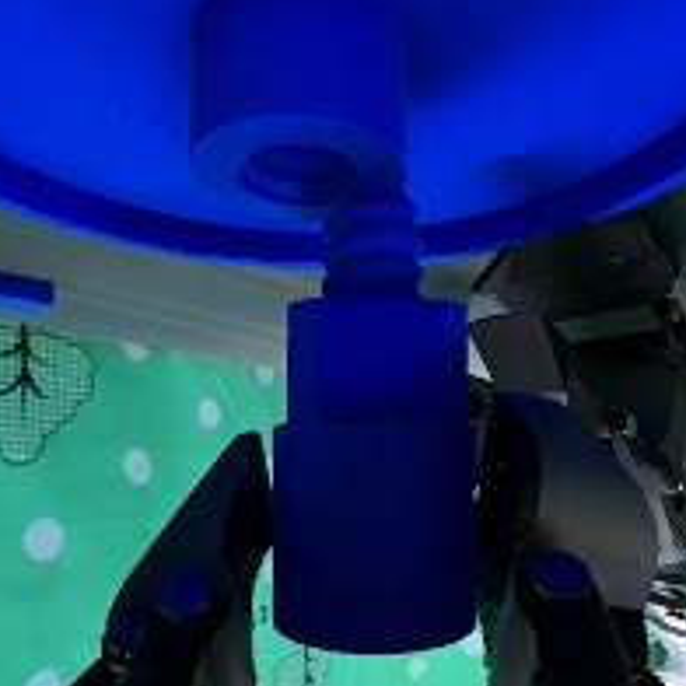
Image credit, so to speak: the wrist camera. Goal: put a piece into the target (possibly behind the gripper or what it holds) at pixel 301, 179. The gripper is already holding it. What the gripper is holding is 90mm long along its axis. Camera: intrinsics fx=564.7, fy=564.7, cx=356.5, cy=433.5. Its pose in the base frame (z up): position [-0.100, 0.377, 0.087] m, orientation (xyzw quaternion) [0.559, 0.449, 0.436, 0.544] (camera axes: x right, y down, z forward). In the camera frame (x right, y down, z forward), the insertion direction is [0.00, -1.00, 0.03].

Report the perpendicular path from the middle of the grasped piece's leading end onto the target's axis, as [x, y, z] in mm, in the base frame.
[-10.6, -12.5, 0.0]

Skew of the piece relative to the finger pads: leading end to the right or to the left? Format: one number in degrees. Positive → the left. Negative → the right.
-1

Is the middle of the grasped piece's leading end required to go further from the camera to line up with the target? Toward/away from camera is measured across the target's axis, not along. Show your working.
Leading end at (371, 199), target at (301, 179)
Gap along the axis ≈ 0.7 mm
Pushed straight in, it lands at (371, 196)
Its miss has a component of 15.6 px further from the camera
Scale that way ≈ 2.19 px/mm
Offset = 15.6 / 2.19 = 7.1 mm
So: no

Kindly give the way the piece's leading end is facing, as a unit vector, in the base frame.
[-0.01, 0.00, -1.00]

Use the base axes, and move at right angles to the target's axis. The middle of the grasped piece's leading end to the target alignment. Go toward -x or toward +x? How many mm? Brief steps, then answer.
Move to the right ≈ -14.8 mm, along [0.25, 0.97, 0.00]
Move further from the camera ≈ -7.1 mm, along [0.97, -0.25, 0.00]
x: -14.8 × 0.25 + -7.1 × 0.97 = -10.6 mm
So: -x, 10.6 mm

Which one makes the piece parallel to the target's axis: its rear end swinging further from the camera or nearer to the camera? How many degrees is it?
nearer, 1 degree

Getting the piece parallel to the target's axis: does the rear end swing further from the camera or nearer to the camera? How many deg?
nearer, 1 degree

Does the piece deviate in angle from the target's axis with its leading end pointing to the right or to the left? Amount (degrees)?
0 degrees

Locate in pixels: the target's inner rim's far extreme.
(304, 207)

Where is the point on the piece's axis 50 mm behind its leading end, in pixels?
(372, 429)

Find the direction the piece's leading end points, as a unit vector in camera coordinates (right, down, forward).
[0.00, -1.00, 0.02]
